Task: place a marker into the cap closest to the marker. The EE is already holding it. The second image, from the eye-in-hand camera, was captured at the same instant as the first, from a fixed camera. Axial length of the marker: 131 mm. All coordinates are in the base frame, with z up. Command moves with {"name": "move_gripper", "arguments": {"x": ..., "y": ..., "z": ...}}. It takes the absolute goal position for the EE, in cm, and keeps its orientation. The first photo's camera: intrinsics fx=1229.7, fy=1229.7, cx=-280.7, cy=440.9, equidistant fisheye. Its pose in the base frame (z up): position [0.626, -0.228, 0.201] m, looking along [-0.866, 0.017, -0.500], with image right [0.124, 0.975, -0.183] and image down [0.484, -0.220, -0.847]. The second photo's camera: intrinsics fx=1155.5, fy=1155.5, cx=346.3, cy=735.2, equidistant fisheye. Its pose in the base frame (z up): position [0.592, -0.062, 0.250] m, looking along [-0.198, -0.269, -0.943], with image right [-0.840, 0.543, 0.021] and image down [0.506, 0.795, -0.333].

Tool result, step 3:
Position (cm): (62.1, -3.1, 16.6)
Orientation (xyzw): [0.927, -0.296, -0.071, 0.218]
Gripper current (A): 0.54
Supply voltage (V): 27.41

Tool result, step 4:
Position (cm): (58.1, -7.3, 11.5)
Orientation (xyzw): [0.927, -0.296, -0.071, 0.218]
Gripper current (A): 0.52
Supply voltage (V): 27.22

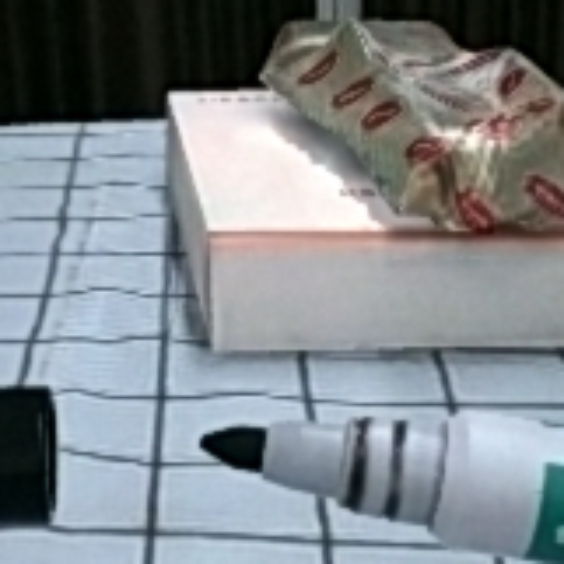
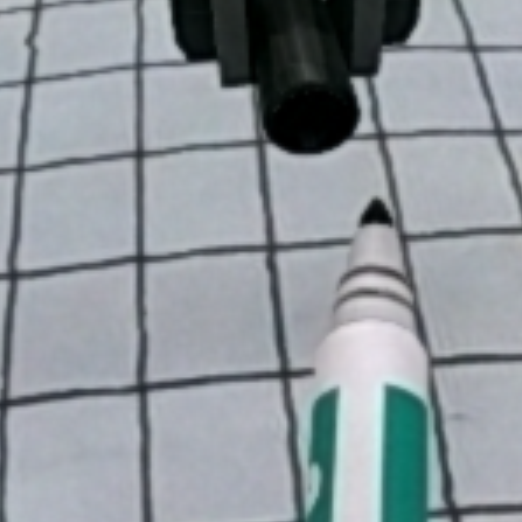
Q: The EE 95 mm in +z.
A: {"name": "move_gripper", "arguments": {"x": 58.1, "y": -7.3, "z": 21.0}}
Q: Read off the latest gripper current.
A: 0.52 A
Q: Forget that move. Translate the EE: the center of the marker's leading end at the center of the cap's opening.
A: {"name": "move_gripper", "arguments": {"x": 58.1, "y": -9.2, "z": 11.8}}
